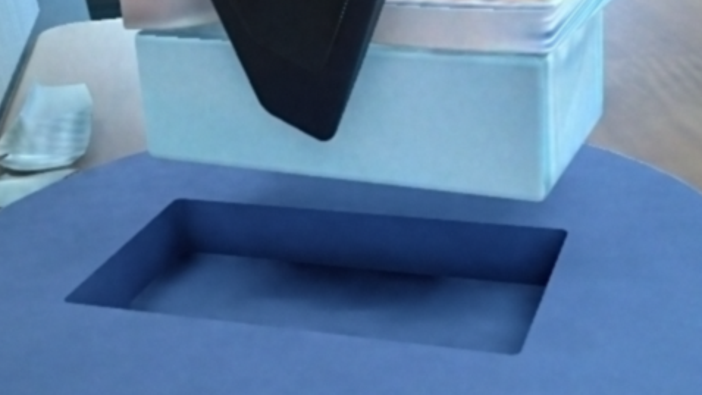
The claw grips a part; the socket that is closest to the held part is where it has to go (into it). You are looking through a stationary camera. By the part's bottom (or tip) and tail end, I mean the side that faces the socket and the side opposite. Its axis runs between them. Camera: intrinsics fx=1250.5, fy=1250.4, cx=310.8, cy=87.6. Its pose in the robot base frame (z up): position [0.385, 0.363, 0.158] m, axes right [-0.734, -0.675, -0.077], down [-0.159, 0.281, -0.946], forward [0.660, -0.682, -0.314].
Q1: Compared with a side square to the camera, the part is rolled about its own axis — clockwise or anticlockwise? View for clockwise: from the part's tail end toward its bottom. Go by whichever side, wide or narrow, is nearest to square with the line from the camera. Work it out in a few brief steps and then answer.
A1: Across its bottom, its midline runs from [201, 121] to [576, 158]
Square to the camera, that would run from [175, 150] to [580, 127]
So it's rolled about 24° clockwise
Answer: Clockwise
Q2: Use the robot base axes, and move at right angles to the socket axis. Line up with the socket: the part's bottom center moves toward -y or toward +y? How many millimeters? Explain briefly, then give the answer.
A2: Move to the right ≈ -10.3 mm, along [-0.74, -0.68, 0.00]
Move further from the camera ≈ -16.8 mm, along [0.68, -0.74, 0.00]
y: -10.3 × -0.68 + -16.8 × -0.74 = 19.4 mm
Answer: +y, 19.4 mm
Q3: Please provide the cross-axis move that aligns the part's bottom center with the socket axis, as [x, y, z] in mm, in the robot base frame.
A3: [-3.8, 19.4, 0.0]
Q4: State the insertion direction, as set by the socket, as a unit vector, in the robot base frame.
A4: [0.00, 0.00, -1.00]
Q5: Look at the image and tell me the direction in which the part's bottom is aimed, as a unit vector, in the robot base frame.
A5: [0.01, 0.00, -1.00]
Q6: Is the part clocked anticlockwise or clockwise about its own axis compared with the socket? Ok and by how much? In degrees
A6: Clockwise, 5 degrees
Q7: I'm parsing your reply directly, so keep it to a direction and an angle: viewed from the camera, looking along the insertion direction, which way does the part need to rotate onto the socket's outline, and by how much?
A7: counterclockwise 5°
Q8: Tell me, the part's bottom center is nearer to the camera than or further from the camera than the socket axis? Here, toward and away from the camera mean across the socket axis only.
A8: Further
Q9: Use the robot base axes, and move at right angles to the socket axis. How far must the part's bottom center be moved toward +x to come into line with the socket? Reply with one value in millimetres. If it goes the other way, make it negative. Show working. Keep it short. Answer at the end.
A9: Move to the right ≈ -10.3 mm, along [-0.74, -0.68, 0.00]
Move further from the camera ≈ -16.8 mm, along [0.68, -0.74, 0.00]
x: -10.3 × -0.74 + -16.8 × 0.68 = -3.8 mm
Answer: -3.8
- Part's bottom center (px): [376, 138]
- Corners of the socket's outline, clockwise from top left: [60, 301], [176, 198], [569, 229], [519, 355]
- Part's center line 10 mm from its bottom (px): [372, 82]
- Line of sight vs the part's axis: 69 degrees
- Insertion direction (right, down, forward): [0.08, 0.95, 0.31]
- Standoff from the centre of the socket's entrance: 14.1 mm
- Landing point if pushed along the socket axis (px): [381, 216]
